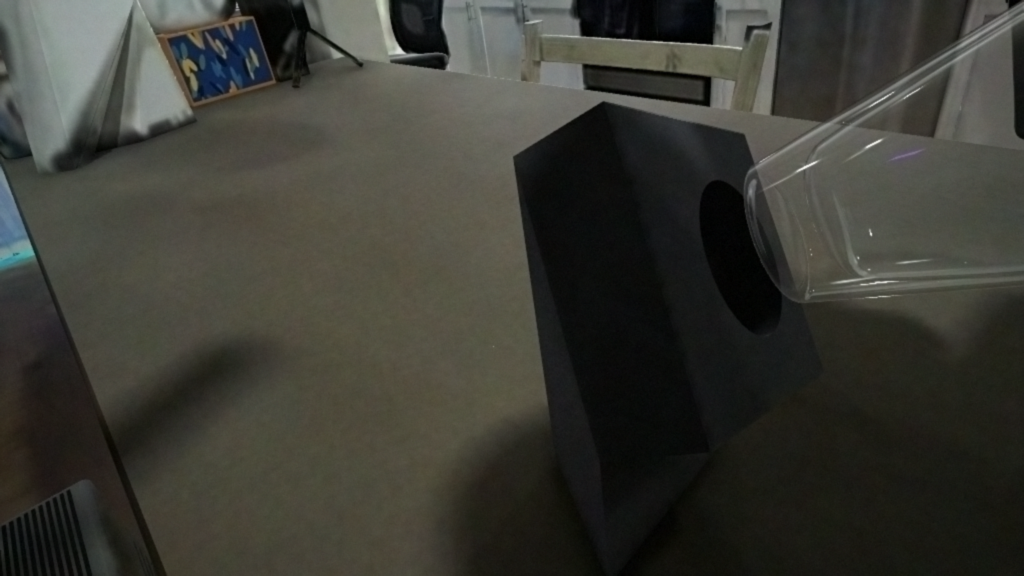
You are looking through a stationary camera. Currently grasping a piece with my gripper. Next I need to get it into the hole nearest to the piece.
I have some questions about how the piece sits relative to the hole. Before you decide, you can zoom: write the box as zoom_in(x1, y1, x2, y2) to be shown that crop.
zoom_in(564, 40, 1024, 500)
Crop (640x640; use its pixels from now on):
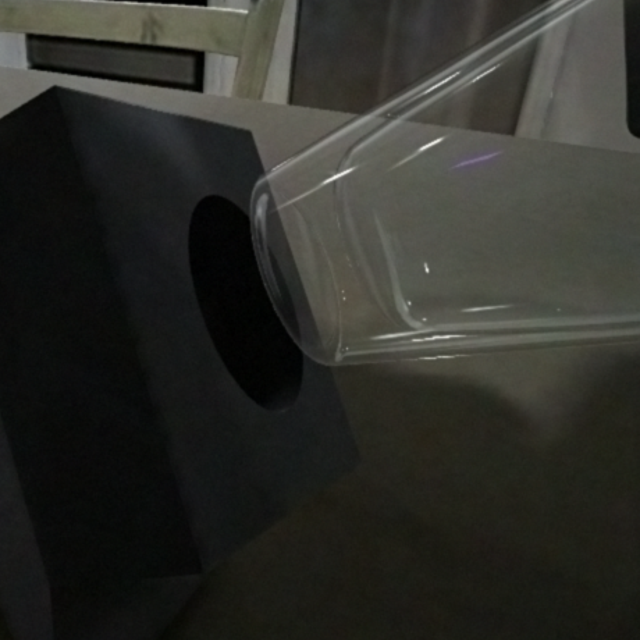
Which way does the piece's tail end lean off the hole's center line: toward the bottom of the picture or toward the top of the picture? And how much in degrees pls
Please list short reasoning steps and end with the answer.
Leading end at [297, 268]
50 mm back along its center line: [536, 191]
If it were straight, that would be at [535, 188]
The difference has a component of 3.5 px toward the bottom of the picture
At about 4.83 px/mm, that's 3.5 / 4.83 = 0.7 mm
Its tail end leans asin(0.7 / 50) = 1° that way, so its leading end points toward the top of the picture
Answer: 1° down
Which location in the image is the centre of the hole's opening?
[249, 301]
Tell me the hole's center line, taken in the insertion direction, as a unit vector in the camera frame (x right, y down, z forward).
[-0.68, 0.27, 0.68]
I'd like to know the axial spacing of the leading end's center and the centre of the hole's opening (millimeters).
13.4
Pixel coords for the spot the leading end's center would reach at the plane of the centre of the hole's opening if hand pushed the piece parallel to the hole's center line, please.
[246, 285]
